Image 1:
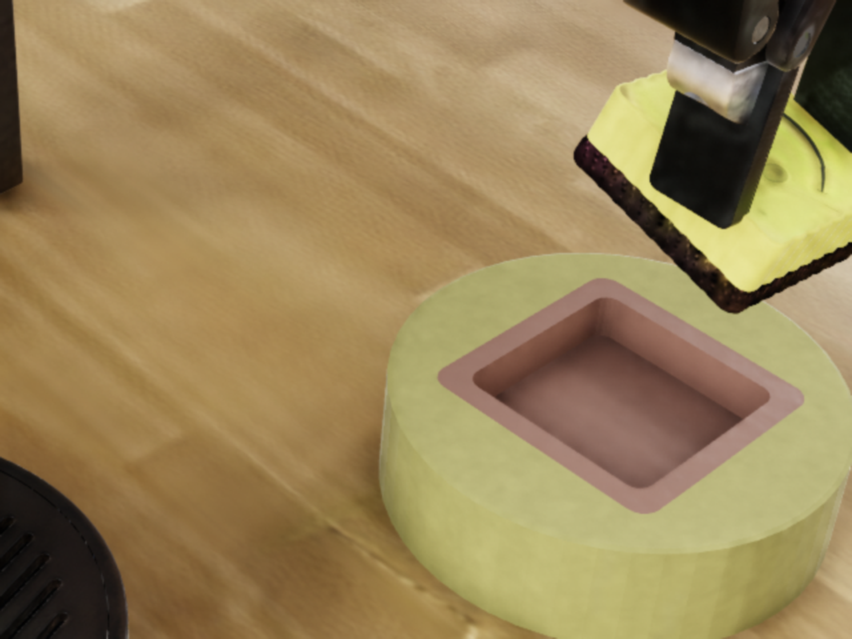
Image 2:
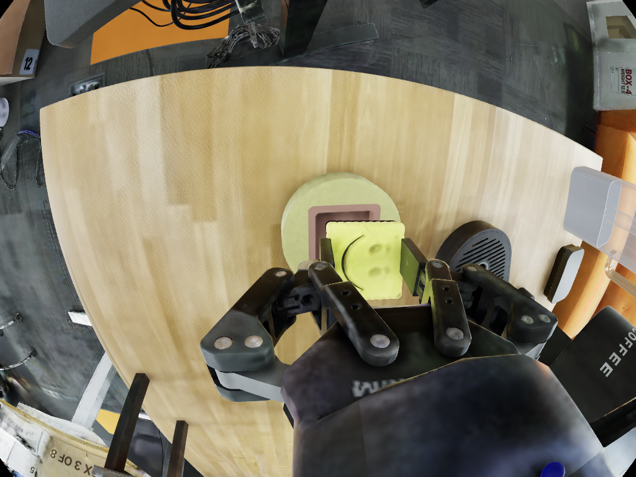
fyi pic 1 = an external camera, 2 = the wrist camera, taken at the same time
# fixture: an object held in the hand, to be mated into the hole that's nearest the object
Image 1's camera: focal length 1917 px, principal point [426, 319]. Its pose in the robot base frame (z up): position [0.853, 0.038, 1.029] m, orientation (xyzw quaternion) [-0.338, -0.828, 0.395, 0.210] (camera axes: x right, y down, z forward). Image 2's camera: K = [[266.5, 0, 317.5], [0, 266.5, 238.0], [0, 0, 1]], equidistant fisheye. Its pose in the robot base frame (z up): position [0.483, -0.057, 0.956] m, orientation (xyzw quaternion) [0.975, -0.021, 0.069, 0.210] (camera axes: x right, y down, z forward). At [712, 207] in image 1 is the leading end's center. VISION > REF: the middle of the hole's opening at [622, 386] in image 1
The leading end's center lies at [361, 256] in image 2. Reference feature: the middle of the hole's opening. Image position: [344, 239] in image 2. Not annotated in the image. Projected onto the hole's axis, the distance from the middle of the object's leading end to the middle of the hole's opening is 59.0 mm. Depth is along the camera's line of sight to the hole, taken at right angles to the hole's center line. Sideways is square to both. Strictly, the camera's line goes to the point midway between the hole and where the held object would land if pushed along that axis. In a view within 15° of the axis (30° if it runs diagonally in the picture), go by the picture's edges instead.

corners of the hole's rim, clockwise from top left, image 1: [465, 378], [606, 293], [777, 395], [640, 493]
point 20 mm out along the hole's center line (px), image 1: [634, 322]
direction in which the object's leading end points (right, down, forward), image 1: [-0.39, 0.66, 0.64]
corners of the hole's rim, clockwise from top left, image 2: [315, 213], [374, 210], [369, 263], [315, 267]
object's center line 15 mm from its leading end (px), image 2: [364, 261]
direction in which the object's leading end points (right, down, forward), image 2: [0.00, -0.12, 0.99]
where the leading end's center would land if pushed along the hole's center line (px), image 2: [342, 226]
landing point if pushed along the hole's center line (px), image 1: [671, 409]
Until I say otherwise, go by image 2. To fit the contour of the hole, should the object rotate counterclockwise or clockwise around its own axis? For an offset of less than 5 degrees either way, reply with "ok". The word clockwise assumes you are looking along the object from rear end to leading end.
ok
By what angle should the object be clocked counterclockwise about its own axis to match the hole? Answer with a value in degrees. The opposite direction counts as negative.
+1
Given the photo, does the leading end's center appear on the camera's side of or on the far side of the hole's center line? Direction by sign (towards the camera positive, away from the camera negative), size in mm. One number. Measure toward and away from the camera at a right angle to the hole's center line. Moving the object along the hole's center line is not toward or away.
+13
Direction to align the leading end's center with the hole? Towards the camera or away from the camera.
away
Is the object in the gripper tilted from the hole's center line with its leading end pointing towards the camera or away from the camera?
away
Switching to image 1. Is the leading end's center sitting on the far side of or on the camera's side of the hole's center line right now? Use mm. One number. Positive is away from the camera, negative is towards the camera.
-5
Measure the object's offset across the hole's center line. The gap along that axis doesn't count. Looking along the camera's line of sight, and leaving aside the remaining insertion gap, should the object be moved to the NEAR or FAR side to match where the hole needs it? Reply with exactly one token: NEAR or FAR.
FAR
